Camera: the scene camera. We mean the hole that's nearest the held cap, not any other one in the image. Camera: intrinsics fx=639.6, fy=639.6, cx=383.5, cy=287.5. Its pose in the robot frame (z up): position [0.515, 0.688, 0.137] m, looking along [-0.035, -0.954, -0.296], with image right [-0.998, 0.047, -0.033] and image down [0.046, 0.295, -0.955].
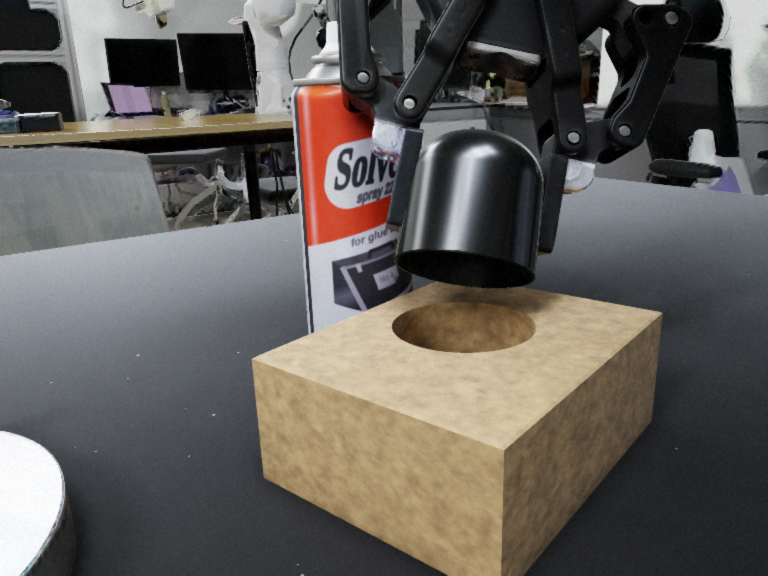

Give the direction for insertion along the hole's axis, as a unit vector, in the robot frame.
[0.00, 0.00, -1.00]
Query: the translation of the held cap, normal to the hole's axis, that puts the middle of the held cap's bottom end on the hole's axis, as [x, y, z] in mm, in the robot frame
[0.0, -0.5, 0.0]
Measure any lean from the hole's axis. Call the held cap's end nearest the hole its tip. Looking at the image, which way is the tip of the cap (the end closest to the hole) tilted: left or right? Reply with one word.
left
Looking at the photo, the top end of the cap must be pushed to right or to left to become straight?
left
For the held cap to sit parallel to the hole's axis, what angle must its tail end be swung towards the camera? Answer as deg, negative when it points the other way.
29
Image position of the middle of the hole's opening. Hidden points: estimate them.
(463, 324)
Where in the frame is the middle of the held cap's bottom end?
(463, 271)
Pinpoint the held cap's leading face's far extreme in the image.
(458, 285)
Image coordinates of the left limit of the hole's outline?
(392, 324)
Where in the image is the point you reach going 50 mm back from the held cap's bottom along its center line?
(480, 147)
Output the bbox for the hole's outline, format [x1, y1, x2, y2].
[392, 302, 535, 352]
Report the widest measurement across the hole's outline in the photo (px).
144 px
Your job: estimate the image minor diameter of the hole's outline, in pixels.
51 px
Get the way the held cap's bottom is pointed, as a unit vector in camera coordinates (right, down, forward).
[-0.16, 0.97, -0.19]
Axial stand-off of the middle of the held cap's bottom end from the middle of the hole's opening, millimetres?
22 mm
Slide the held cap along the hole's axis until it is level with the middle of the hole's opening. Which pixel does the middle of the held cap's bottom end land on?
(463, 325)
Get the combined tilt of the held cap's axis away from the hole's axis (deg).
30°
